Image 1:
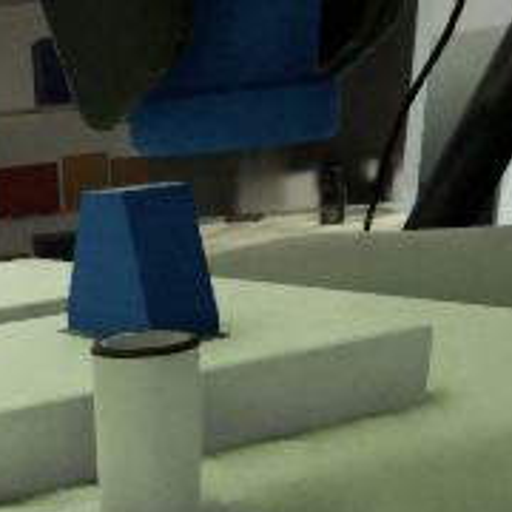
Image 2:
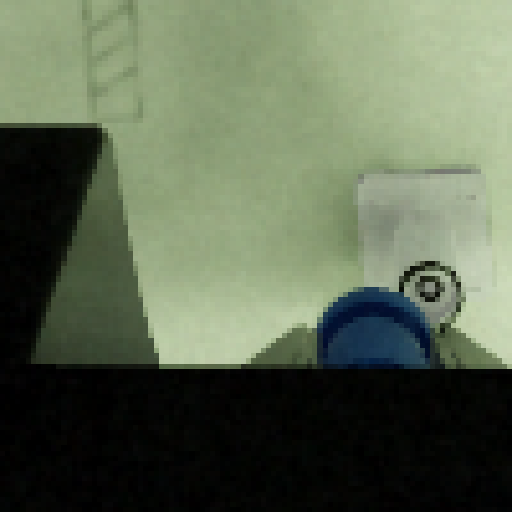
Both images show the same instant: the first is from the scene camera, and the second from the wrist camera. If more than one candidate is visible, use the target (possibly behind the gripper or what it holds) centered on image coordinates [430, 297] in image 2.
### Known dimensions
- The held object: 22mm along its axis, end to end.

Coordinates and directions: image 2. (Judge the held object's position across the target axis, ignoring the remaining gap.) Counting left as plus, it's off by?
7.2 mm
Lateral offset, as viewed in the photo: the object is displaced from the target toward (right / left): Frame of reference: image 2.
Left
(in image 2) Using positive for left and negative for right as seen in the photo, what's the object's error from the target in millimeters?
+7.2 mm
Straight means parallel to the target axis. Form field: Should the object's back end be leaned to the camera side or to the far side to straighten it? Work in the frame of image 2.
The back end should be leaned 2° to the far side.
